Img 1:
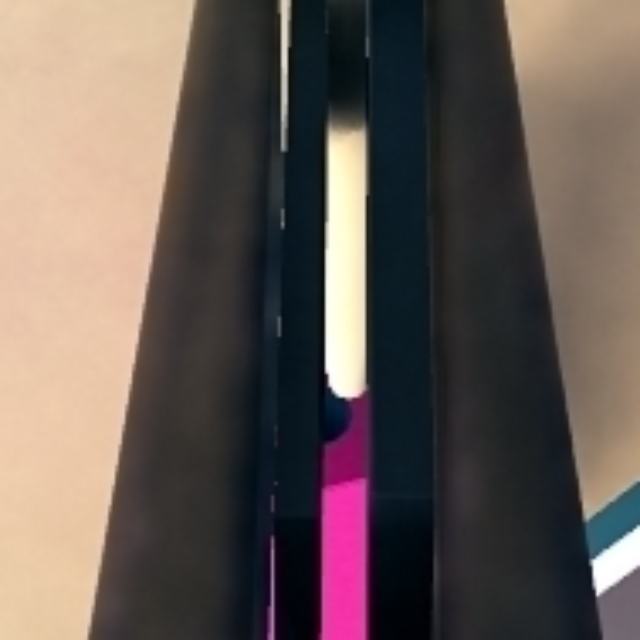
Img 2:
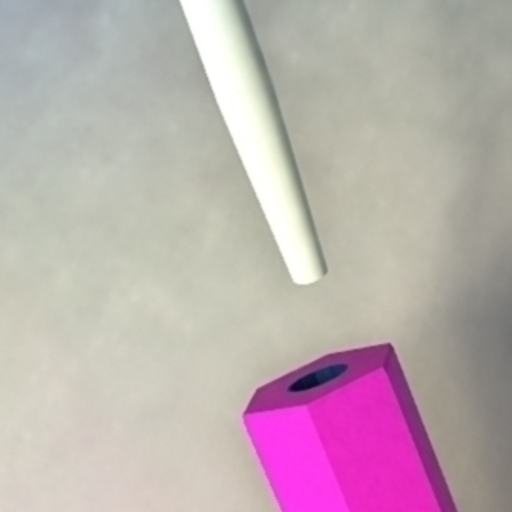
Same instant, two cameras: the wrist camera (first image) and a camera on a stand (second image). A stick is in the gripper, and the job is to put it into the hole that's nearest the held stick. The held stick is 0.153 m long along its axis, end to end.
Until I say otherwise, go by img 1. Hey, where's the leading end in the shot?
(348, 380)
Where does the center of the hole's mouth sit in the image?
(317, 415)
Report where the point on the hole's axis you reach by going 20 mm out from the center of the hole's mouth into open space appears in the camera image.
(310, 286)
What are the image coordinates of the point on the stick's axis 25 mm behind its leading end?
(349, 287)
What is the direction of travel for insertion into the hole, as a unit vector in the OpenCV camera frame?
[-0.01, 0.63, 0.77]
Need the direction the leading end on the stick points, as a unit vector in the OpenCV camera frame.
[-0.03, 0.41, 0.91]
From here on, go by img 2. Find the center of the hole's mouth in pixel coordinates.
(317, 378)
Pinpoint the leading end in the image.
(312, 278)
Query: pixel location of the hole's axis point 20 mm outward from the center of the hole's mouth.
(234, 174)
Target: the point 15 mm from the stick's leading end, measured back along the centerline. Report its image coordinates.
(257, 126)
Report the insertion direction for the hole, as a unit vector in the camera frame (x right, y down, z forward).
[0.35, 0.90, 0.26]
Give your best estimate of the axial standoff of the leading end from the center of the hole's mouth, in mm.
9
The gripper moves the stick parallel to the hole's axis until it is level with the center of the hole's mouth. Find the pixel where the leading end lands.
(348, 370)
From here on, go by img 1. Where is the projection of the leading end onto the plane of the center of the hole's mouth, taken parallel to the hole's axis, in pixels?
(350, 436)
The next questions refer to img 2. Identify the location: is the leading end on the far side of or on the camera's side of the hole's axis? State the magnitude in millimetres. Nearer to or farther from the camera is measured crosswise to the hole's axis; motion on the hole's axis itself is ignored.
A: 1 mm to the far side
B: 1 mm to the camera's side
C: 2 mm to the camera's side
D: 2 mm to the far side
C
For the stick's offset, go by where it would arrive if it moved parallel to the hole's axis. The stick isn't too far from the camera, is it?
No, it isn't.
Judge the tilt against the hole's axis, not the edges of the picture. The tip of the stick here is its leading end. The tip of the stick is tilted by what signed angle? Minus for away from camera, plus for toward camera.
-15.0°
